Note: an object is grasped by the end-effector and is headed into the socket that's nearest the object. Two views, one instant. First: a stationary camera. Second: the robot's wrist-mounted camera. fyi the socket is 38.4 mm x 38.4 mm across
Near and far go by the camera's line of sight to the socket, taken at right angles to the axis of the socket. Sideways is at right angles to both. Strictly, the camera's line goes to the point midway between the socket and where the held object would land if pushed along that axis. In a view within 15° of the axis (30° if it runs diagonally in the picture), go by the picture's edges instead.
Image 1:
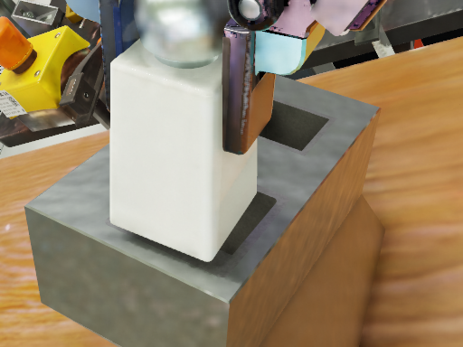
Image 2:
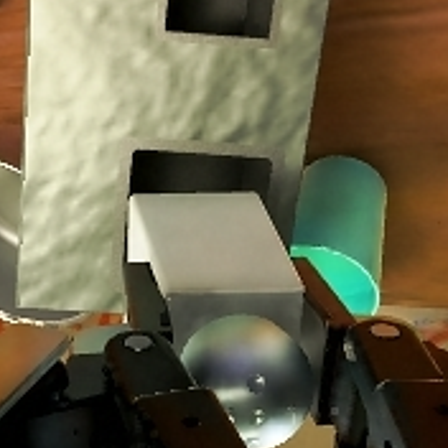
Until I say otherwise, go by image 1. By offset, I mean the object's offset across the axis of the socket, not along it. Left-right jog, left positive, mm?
-4.7 mm
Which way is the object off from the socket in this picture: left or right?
left
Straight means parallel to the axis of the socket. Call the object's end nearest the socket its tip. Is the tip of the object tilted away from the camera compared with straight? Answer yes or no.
yes
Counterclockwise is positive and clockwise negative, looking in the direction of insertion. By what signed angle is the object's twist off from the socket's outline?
+5°
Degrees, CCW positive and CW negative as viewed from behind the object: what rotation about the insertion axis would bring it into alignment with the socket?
-5°
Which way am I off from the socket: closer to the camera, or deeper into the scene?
Closer to the camera.
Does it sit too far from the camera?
No.
